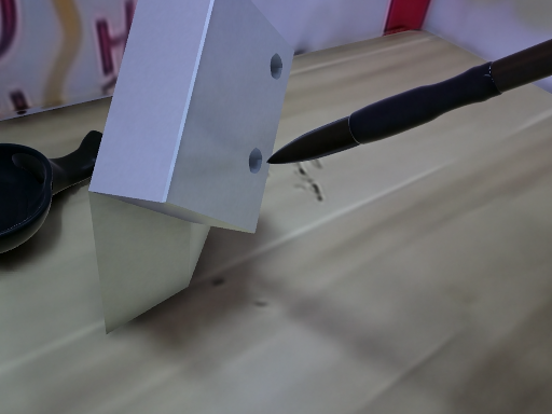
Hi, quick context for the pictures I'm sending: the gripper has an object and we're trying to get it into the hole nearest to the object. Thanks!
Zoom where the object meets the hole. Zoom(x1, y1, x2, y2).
zoom(210, 90, 350, 230)
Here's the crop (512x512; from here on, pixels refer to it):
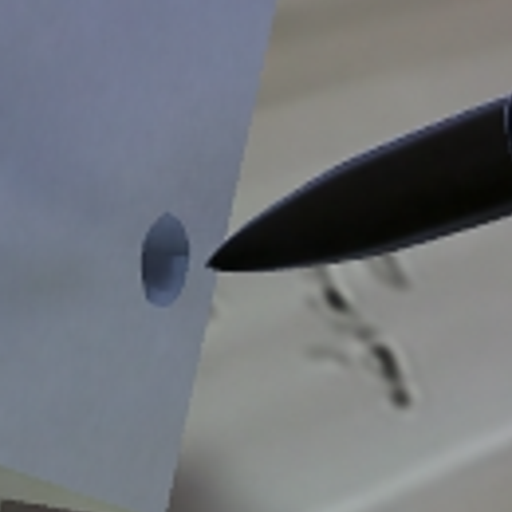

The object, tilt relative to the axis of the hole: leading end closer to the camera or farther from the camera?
farther

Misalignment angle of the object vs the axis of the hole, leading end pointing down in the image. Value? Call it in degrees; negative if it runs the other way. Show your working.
Leading end at (207, 265)
20 mm back along its center line: (383, 200)
If it were straight, that would be at (413, 286)
The difference has a component of 81.5 px up in the image
At about 12.12 px/mm, that's 81.5 / 12.12 = 6.7 mm
Its rear end leans asin(6.7 / 20) = 20° that way, so its leading end points down in the image
=> 20

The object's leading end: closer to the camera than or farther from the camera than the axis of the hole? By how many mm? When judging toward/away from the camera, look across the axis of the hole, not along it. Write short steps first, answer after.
Leading end at (207, 265), hole at (165, 260)
Gap along the axis ≈ 4.6 mm
Pushed straight in, it lands at (162, 261)
Its miss has a component of 2.7 px closer to the camera
Scale that way ≈ 5.69 px/mm
Offset = 2.7 / 5.69 = 0.5 mm
=> closer, 0.5 mm

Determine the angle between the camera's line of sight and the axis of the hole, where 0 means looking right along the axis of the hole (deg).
59°

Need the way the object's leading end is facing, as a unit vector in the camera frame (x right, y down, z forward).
[-0.74, 0.21, 0.64]

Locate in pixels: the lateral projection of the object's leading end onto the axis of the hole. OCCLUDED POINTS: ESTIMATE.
(209, 265)

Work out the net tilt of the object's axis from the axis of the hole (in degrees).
23°
